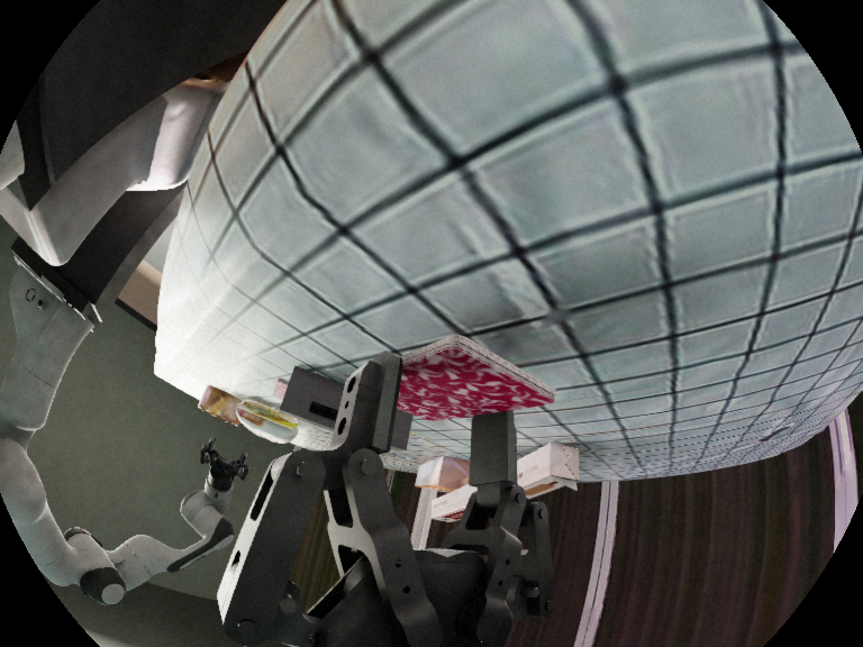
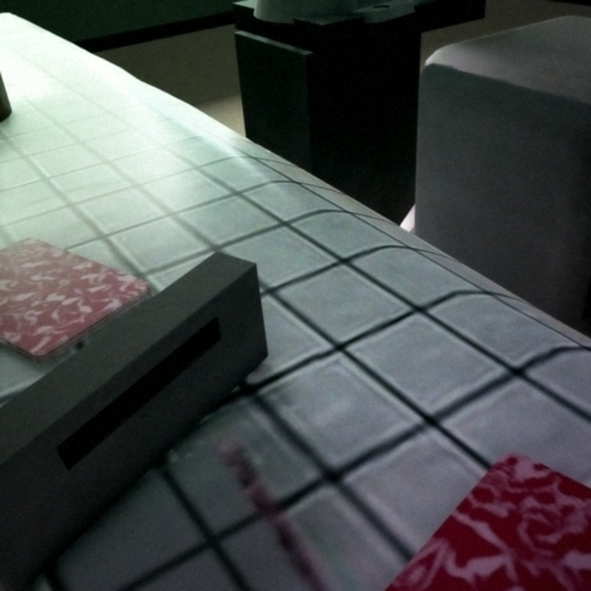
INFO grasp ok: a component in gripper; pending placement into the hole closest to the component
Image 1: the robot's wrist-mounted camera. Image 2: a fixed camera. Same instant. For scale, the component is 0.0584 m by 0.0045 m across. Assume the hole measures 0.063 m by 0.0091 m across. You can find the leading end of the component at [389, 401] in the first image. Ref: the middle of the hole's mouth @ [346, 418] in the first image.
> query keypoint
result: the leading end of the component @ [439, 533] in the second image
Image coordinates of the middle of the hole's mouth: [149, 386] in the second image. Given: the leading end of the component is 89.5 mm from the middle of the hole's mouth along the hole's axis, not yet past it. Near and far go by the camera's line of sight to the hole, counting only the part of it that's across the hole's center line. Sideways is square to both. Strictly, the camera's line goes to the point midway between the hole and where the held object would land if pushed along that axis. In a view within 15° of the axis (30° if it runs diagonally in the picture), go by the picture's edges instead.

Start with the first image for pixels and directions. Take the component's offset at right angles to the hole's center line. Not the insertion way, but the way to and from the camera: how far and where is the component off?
2.2 mm too far from the camera
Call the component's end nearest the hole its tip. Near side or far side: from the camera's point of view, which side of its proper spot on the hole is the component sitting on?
Far side
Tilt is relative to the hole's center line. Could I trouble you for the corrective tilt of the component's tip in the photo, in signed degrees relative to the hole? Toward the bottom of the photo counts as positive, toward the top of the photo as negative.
+7.8°
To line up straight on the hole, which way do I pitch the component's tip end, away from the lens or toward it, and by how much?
Away from the lens, 5.7°
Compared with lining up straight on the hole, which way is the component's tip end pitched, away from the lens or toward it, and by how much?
Toward the lens, 5.7°
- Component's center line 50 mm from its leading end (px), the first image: [446, 389]
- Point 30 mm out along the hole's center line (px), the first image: [356, 413]
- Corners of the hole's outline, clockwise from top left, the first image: [311, 400], [383, 425], [381, 435], [308, 411]
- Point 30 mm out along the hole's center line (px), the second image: [231, 424]
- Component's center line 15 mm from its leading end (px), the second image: [503, 573]
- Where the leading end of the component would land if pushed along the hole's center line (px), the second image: [139, 392]
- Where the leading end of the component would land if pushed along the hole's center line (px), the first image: [350, 420]
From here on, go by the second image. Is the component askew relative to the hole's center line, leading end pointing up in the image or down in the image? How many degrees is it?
Up, 6.7°
